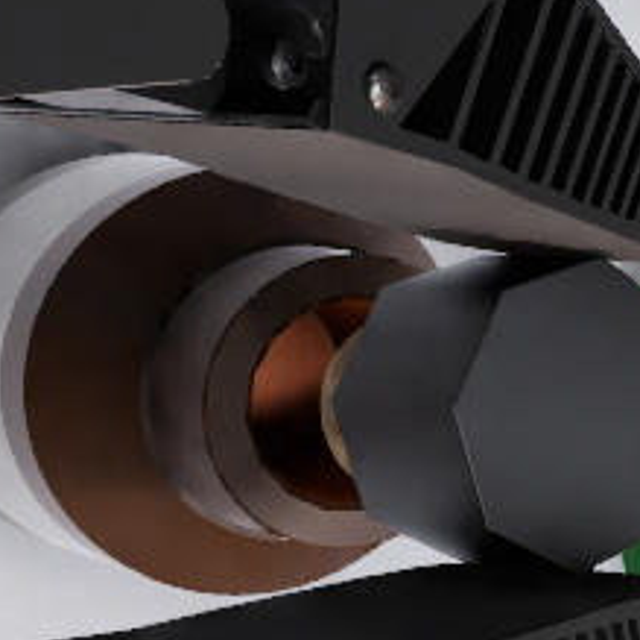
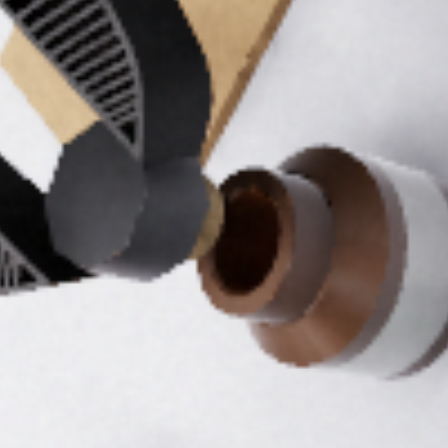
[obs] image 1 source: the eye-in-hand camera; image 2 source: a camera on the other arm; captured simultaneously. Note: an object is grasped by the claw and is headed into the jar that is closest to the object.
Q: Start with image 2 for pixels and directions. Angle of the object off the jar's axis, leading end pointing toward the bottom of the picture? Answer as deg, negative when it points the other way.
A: 1.4
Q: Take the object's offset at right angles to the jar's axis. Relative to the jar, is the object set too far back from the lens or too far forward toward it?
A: Too far back from the lens, 1.9 mm.
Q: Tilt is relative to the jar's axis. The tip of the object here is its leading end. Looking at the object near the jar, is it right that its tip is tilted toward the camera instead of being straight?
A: No
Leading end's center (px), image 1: (401, 404)
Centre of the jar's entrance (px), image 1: (359, 402)
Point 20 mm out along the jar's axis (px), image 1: (461, 425)
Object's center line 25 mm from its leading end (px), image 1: (563, 413)
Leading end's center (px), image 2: (192, 217)
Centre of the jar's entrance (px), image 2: (242, 241)
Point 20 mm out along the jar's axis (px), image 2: (171, 226)
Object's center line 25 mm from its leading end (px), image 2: (107, 197)
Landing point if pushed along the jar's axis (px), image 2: (239, 227)
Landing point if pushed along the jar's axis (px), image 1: (333, 390)
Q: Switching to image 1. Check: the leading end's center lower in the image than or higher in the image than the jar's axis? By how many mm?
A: Higher, 0.8 mm
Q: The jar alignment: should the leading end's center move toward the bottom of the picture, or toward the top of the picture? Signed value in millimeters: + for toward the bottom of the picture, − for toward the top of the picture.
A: 0.8
